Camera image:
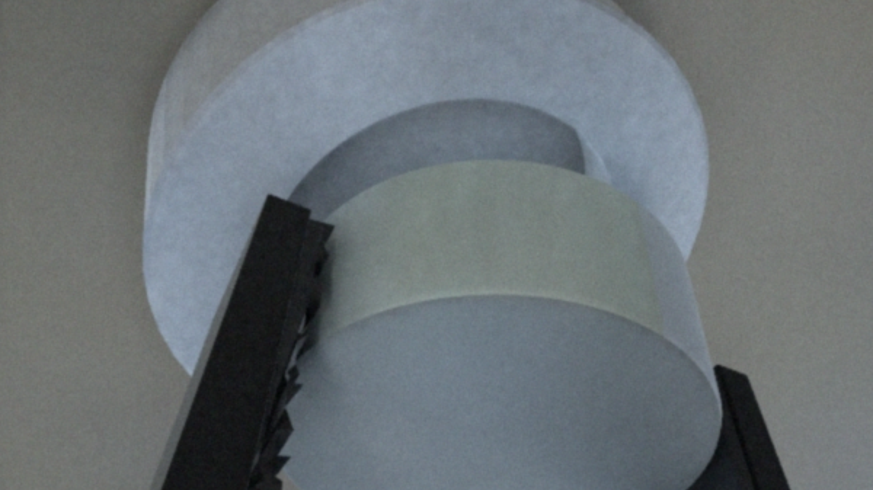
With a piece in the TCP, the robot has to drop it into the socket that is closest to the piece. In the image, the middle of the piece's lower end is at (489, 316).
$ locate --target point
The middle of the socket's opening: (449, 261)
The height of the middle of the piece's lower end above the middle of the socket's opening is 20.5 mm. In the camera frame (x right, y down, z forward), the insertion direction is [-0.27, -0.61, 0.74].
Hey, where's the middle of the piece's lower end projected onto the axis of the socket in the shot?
(479, 332)
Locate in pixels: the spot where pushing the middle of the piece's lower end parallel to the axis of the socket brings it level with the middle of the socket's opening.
(458, 246)
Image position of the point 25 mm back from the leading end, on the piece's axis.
(491, 438)
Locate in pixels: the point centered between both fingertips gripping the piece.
(490, 351)
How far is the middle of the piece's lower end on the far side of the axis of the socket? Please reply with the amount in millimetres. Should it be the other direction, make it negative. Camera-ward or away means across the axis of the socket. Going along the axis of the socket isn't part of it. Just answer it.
-2.7
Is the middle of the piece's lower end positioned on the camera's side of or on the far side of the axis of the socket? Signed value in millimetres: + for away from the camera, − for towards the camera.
-2.7
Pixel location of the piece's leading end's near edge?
(426, 164)
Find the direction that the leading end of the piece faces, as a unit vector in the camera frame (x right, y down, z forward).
[0.01, -0.69, 0.73]
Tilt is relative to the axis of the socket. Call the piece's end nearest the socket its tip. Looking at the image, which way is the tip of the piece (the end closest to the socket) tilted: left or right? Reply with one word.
right
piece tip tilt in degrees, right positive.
17
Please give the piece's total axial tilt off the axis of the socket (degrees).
17 degrees
